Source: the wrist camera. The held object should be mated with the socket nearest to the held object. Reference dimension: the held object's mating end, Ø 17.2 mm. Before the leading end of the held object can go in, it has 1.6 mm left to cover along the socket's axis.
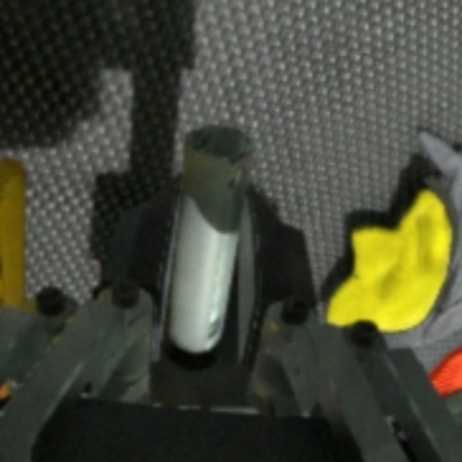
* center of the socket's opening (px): (192, 347)
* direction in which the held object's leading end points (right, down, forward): [-0.12, 0.78, 0.62]
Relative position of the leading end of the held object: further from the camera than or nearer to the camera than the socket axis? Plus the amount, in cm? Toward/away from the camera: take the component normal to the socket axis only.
further, 0.49 cm
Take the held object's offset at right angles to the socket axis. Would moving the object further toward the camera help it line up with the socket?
Yes
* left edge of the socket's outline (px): (164, 339)
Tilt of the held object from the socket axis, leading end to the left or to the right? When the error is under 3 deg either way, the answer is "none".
right
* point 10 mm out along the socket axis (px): (198, 327)
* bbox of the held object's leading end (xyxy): [168, 314, 220, 352]
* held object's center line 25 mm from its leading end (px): (201, 278)
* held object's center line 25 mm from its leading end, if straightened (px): (209, 279)
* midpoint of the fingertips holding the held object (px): (212, 189)
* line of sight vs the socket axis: 40.4 deg
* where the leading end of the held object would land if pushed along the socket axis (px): (193, 335)
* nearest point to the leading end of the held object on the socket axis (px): (193, 344)
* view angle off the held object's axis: 41.8 deg
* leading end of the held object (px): (194, 332)
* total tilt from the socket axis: 5.2 deg
